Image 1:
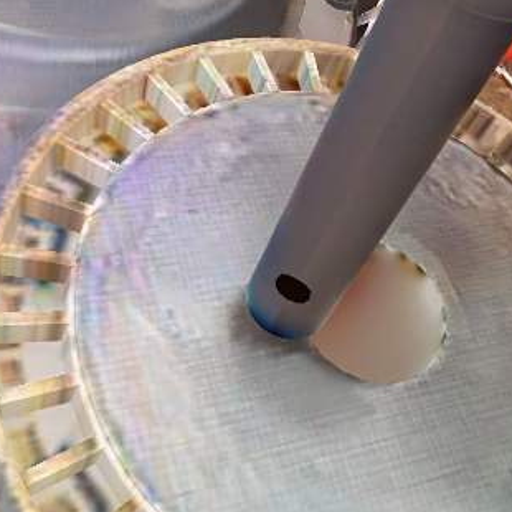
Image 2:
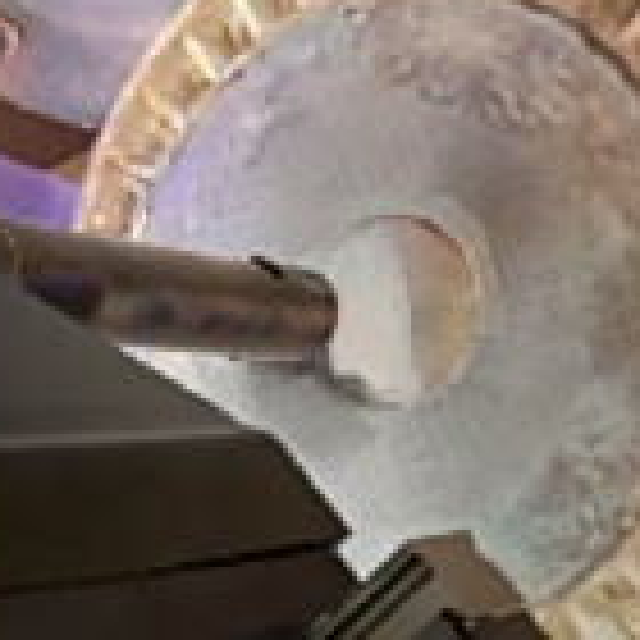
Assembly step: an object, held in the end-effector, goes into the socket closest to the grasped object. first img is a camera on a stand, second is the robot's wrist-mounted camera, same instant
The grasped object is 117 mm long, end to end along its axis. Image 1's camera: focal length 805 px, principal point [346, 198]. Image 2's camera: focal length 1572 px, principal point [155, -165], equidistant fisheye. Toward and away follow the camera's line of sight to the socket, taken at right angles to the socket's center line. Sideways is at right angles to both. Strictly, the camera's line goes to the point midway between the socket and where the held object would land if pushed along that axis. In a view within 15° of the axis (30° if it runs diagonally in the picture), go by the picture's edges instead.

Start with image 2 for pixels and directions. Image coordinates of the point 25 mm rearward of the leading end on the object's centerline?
[198, 302]
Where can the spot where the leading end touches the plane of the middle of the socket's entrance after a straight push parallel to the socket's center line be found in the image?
[301, 314]
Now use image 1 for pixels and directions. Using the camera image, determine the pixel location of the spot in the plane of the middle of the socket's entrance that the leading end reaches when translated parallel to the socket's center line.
[286, 302]
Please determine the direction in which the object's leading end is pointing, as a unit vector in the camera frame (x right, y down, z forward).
[-0.33, 0.58, 0.75]
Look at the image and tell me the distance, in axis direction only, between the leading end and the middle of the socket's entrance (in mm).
0
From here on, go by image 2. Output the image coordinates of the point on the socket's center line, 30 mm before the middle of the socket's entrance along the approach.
[274, 296]
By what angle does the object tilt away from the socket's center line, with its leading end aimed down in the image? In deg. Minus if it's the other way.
+1
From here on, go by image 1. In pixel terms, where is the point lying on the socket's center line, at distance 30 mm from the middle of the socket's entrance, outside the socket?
[450, 207]
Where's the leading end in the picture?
[287, 301]
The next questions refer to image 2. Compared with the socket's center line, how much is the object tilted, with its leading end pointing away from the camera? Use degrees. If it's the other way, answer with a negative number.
-1
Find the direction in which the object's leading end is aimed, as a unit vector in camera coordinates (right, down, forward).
[0.62, 0.30, 0.72]
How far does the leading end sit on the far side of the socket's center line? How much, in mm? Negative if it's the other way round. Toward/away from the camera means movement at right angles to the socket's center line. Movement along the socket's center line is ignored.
+15
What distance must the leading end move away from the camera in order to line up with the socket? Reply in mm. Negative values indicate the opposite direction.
-15
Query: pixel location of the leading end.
[300, 314]
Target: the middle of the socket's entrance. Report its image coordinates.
[391, 308]
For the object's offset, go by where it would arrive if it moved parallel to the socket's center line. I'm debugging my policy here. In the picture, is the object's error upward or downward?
Downward
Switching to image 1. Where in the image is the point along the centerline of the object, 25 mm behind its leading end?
[336, 214]
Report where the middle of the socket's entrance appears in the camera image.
[373, 306]
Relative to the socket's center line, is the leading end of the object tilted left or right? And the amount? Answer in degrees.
1° right
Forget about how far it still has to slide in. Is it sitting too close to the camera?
Yes
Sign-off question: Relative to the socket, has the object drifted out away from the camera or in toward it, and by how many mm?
In toward the camera, 9 mm
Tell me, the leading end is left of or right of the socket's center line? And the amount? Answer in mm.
12 mm left
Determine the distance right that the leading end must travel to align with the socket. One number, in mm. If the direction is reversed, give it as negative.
+12
